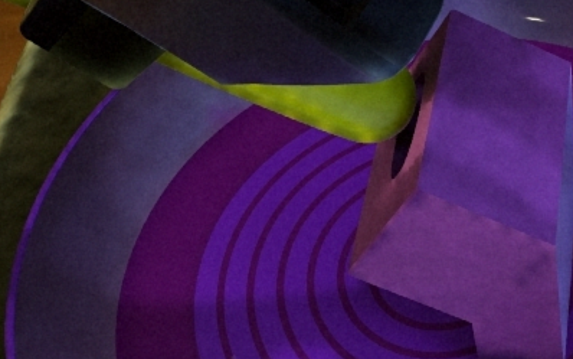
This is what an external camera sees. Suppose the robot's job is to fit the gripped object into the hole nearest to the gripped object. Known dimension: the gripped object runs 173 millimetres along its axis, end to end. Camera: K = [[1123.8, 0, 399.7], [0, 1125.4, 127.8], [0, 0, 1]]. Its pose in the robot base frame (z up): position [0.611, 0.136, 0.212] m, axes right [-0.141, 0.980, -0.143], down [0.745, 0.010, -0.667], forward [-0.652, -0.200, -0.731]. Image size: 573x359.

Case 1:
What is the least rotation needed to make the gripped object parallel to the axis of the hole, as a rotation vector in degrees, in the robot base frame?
[-7, 1, 1]
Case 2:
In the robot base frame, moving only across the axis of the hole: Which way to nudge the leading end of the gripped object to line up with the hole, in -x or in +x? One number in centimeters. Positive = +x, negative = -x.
0.18
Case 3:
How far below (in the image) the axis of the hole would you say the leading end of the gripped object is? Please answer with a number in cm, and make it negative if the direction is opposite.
-0.33
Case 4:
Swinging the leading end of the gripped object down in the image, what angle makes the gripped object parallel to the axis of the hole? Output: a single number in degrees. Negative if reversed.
4
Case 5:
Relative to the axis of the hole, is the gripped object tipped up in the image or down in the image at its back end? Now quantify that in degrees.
down, 4°
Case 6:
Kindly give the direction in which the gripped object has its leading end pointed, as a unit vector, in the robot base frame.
[0.03, 0.90, -0.43]
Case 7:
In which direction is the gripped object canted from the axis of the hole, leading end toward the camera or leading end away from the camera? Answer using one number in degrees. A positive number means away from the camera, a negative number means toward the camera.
-6
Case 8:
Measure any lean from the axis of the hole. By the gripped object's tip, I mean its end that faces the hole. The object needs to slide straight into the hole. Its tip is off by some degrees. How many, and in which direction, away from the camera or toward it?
6 degrees, toward the camera.
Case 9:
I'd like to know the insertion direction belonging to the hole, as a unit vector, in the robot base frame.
[0.02, 0.84, -0.54]
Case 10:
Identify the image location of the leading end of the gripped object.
(414, 109)
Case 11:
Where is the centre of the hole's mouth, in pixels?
(408, 124)
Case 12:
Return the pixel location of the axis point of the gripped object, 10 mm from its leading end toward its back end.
(366, 92)
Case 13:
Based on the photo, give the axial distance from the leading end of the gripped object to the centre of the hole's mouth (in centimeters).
0.02 cm
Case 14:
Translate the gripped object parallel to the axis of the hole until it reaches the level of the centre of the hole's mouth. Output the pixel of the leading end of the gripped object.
(415, 109)
